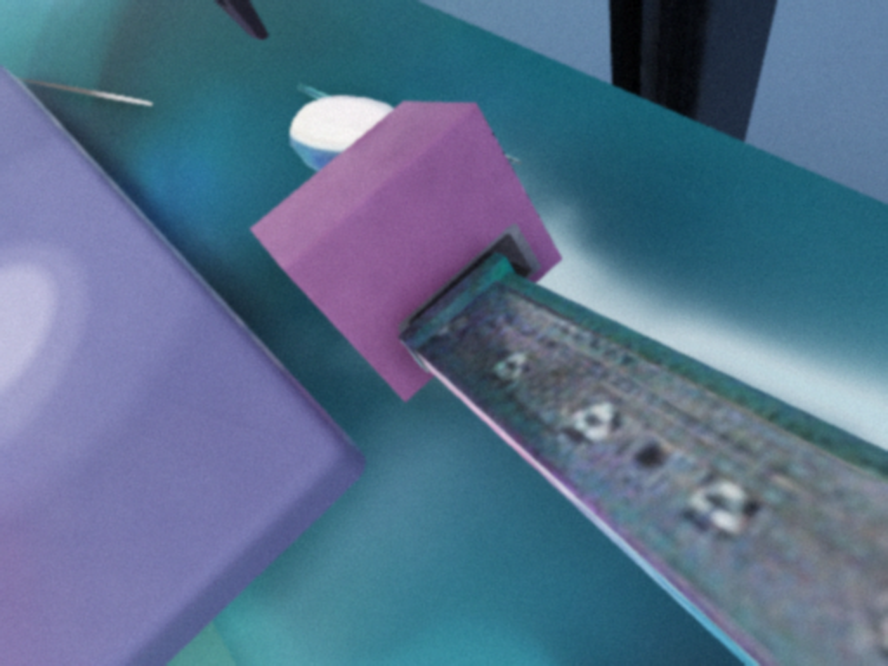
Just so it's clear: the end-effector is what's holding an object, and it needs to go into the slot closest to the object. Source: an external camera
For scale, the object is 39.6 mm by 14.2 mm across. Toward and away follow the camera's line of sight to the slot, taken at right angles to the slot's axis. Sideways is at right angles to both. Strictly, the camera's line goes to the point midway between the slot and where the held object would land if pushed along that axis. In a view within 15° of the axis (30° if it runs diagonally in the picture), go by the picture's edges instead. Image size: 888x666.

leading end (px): (457, 308)
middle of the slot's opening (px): (472, 295)
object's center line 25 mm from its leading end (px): (500, 337)
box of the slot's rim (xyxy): [406, 231, 532, 358]
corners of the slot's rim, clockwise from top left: (406, 322), (508, 231), (532, 270), (436, 358)
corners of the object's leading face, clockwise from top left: (395, 334), (495, 250), (514, 284), (420, 365)
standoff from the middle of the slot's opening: 1.7 mm
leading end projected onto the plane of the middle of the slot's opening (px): (454, 306)

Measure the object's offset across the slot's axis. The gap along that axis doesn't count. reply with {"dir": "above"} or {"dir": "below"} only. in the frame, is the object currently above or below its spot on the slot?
{"dir": "below"}

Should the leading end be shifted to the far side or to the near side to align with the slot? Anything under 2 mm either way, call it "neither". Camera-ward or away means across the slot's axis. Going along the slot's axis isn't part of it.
far side

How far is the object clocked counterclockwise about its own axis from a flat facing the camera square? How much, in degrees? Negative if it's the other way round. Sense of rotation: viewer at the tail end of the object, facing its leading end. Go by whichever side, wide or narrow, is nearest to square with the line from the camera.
-19

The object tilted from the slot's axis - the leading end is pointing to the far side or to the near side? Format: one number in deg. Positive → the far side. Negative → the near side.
-1
